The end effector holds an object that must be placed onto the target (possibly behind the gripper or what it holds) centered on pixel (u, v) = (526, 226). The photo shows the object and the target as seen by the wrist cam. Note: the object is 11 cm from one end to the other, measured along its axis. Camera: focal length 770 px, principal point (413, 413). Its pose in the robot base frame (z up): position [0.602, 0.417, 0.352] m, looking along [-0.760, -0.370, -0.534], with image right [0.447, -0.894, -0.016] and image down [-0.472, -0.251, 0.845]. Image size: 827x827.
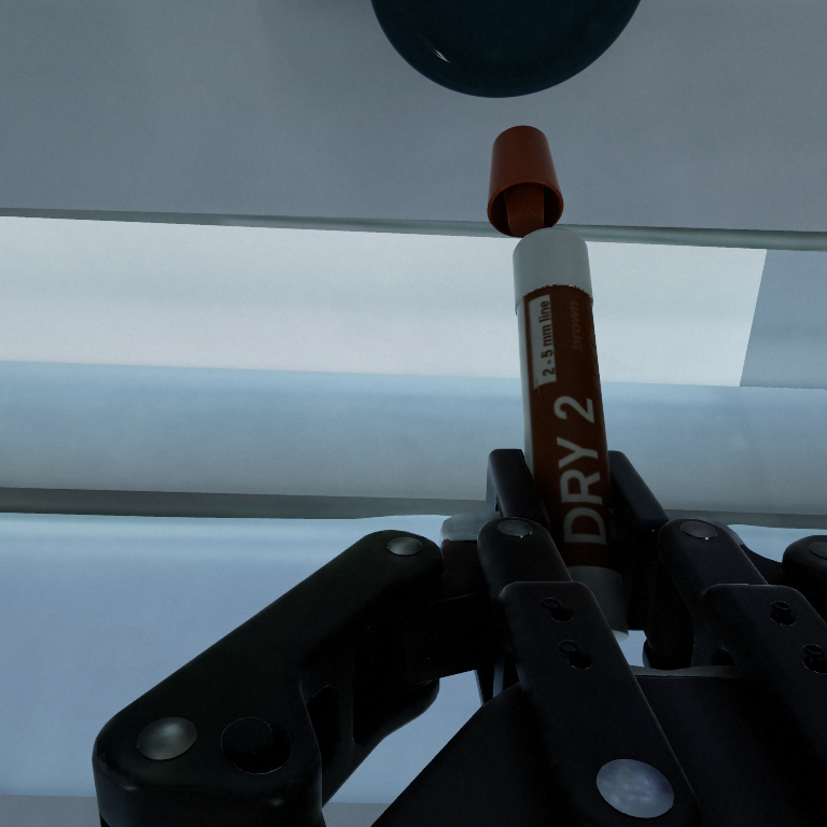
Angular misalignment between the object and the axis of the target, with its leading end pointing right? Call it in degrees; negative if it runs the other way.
1
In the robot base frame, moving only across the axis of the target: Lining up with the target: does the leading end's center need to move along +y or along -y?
+y
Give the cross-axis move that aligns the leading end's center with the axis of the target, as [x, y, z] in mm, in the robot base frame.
[-1.6, 4.8, 0.0]
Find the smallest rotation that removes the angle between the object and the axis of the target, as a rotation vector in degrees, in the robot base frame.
[-2, 3, 0]
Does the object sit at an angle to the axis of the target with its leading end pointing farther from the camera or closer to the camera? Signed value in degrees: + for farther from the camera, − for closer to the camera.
-4
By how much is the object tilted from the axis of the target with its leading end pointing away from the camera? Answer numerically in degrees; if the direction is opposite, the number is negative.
-4
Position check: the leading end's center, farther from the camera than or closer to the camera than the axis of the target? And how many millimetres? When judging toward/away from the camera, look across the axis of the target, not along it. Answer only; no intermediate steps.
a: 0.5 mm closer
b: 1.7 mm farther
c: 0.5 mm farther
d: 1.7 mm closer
b
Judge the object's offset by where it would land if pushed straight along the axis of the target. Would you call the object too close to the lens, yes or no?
No
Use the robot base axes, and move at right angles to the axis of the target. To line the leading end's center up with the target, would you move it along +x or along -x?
-x
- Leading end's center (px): (549, 251)
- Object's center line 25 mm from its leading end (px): (557, 338)
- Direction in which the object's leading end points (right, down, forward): [0.02, -0.88, 0.48]
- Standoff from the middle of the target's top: 7.5 mm
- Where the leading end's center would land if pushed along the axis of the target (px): (547, 228)
